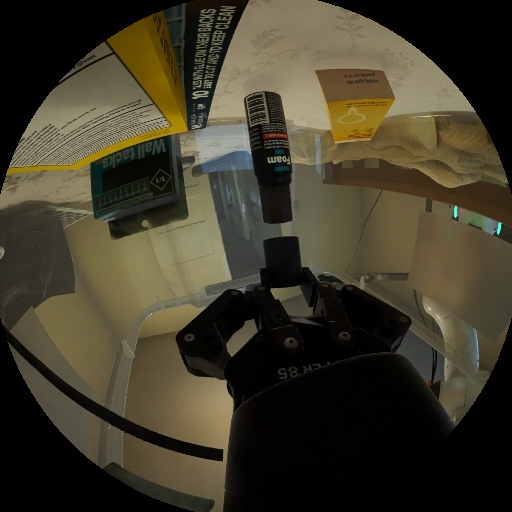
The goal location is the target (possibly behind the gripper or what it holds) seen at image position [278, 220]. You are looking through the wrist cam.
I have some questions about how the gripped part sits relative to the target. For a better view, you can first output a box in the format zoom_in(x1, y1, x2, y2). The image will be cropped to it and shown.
zoom_in(230, 190, 350, 310)
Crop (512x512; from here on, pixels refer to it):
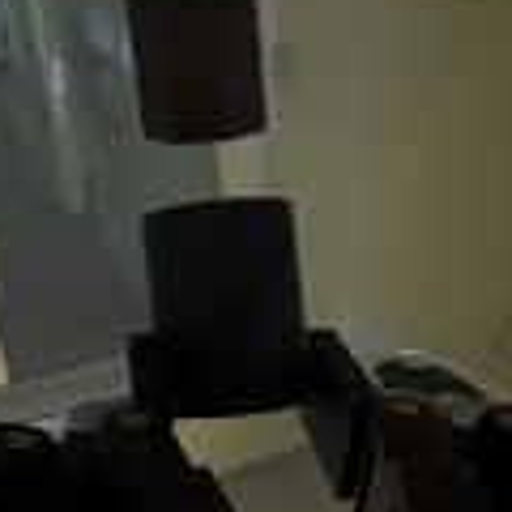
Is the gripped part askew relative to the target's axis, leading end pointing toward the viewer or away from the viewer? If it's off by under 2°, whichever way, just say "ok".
away
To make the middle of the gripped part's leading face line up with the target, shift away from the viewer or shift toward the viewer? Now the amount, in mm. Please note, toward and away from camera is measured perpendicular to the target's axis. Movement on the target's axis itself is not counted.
Can't tell exactly from this view: somewhere between 2.0 mm toward and 16.0 mm away. A closer look or another angle would help.
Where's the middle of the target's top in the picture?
(207, 128)
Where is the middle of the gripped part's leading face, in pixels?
(215, 211)
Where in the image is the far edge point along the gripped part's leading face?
(217, 221)
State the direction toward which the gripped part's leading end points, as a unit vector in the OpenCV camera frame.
[-0.10, -0.99, 0.07]
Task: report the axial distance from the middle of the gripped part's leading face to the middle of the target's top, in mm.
17.7
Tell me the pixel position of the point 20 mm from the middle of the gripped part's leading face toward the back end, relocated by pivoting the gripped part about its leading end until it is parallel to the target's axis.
(222, 293)
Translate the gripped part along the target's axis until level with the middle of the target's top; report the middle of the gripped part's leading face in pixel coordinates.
(208, 134)
